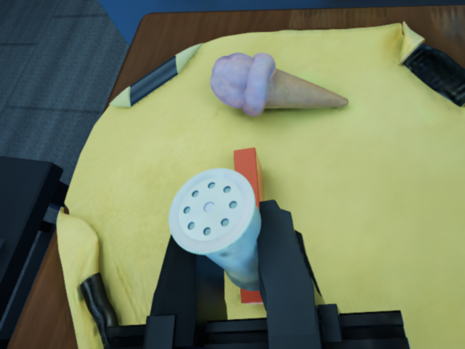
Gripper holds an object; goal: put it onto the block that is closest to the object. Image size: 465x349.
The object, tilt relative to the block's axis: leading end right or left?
right

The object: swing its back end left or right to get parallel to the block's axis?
right

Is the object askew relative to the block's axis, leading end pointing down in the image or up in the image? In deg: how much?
down, 9°

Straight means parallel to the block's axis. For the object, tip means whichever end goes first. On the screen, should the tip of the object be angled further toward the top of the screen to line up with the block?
Yes

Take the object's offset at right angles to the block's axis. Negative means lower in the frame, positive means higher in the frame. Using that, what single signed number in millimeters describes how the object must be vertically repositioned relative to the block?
+26 mm

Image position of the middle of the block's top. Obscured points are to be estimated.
[248, 218]

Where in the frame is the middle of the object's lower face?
[255, 255]

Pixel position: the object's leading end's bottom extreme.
[255, 291]

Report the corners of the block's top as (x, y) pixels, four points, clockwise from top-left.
[233, 149], [255, 146], [267, 302], [240, 303]

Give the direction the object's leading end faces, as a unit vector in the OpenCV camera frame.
[0.35, 0.50, 0.79]

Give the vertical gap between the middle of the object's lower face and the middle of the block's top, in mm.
31 mm

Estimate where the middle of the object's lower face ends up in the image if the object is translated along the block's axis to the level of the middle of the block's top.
[265, 265]

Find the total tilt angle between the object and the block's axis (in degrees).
11°
